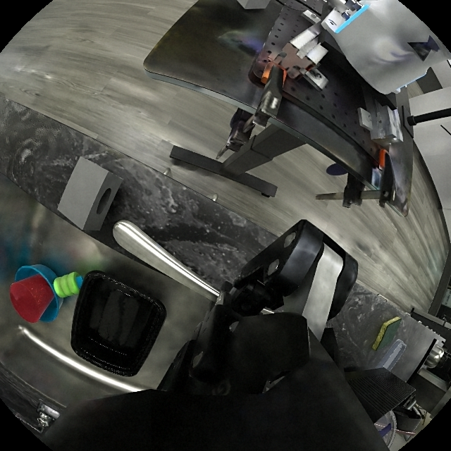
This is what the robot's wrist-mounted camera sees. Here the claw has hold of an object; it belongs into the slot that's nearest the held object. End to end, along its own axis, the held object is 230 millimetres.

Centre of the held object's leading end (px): (114, 225)
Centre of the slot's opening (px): (103, 201)
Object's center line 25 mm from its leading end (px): (138, 243)
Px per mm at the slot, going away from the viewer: 0.7
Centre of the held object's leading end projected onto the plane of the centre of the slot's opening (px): (103, 217)
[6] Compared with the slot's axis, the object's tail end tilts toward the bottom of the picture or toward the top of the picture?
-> Down
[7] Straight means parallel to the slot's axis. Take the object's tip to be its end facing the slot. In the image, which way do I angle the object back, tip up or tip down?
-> Tip down
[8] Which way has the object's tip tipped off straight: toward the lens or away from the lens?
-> Toward the lens, by 6.8°.
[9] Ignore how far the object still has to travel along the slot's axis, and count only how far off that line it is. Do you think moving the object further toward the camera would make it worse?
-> No
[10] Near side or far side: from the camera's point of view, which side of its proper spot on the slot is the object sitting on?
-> Far side
